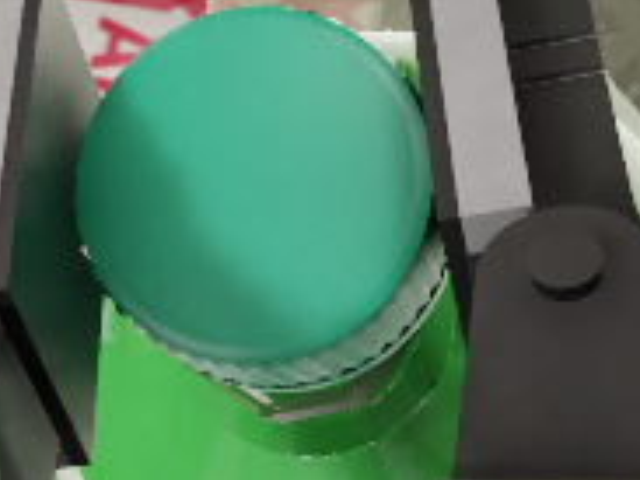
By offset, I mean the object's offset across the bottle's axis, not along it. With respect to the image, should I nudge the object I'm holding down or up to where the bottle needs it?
down
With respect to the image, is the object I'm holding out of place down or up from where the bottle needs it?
up
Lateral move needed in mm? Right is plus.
-5 mm
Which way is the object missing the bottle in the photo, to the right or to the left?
It's missing it to the right.
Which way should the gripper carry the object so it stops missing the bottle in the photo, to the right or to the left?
It should carry it to the left.
